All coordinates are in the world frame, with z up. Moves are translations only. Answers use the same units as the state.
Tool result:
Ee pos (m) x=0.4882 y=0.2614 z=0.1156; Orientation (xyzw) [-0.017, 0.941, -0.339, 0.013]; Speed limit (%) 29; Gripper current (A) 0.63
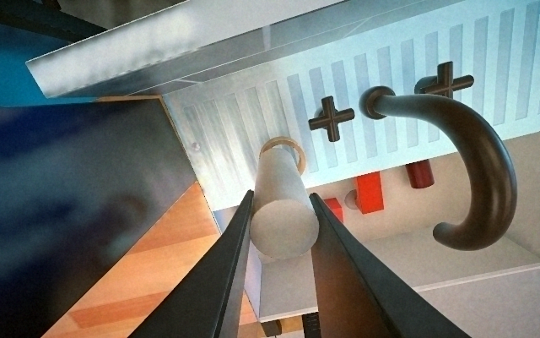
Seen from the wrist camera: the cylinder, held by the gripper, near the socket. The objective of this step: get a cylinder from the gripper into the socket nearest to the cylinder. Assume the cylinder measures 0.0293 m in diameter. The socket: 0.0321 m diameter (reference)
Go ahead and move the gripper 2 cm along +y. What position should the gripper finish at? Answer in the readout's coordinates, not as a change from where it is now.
x=0.4882 y=0.2814 z=0.1156
